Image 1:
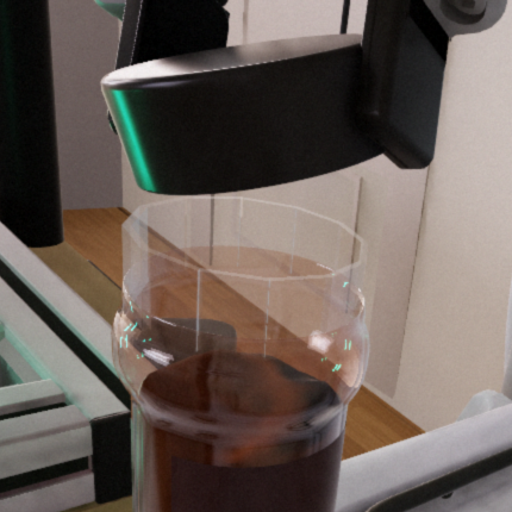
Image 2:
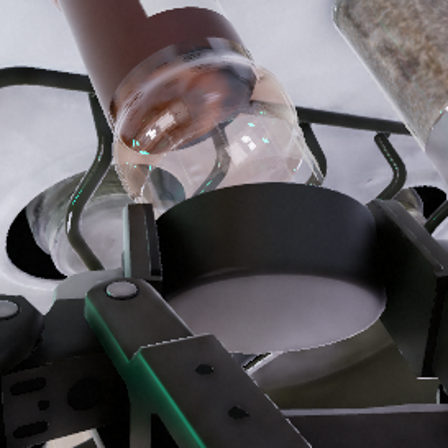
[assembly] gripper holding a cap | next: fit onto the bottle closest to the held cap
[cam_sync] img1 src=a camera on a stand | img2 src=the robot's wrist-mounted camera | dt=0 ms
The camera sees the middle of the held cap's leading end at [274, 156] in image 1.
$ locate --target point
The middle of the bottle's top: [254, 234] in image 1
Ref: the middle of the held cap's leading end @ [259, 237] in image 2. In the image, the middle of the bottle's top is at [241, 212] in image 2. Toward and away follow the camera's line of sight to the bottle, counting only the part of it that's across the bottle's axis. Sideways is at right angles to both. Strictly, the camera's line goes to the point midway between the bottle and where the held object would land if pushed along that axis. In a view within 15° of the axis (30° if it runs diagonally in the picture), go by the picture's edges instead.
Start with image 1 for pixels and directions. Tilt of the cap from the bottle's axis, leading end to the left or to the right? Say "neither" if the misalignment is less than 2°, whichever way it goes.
right

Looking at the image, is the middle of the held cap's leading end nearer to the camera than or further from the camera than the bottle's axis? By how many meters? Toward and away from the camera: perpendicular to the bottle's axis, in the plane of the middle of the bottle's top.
0.0088 m further

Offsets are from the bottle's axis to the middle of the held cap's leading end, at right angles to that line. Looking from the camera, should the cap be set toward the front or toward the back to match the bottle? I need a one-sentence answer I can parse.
It should be set toward the front.

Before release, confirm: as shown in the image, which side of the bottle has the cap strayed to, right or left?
Right
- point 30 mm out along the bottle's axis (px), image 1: [263, 72]
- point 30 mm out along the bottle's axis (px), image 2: [294, 318]
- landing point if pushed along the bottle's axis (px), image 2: [236, 192]
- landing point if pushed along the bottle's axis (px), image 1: [270, 220]

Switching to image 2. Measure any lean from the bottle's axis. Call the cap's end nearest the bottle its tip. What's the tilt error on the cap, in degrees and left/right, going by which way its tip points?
20.1° right

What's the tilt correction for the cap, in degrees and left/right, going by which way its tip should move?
20.1° left
